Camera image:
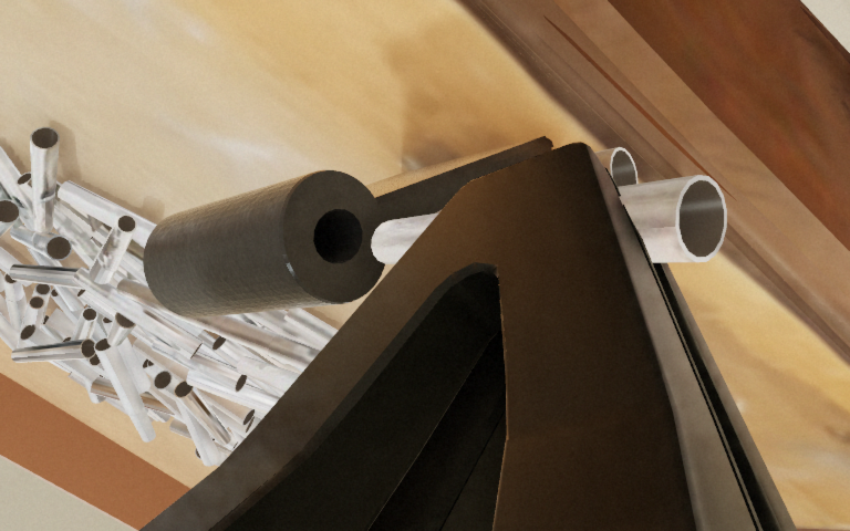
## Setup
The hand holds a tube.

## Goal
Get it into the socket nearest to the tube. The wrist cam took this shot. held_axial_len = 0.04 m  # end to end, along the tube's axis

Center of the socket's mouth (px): (338, 236)
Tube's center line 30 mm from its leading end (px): (601, 225)
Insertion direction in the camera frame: [-0.70, 0.09, 0.70]
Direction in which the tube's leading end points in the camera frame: [-0.66, 0.03, 0.75]
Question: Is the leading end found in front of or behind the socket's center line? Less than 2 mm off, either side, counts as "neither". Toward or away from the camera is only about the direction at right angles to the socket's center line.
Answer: In front
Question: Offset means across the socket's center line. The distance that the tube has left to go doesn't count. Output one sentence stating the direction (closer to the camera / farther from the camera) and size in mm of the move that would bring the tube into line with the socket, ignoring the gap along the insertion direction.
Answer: Move it 2.9 mm farther from the camera.
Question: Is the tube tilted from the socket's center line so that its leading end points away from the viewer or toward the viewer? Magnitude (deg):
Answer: Away, 4 deg
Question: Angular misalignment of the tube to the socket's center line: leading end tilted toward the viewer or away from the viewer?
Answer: Away
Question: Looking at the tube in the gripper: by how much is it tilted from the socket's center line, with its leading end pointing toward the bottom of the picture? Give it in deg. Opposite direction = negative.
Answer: -3
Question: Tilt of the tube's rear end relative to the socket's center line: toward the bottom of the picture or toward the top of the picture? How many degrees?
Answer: Down, 3 deg
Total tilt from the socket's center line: 5 deg
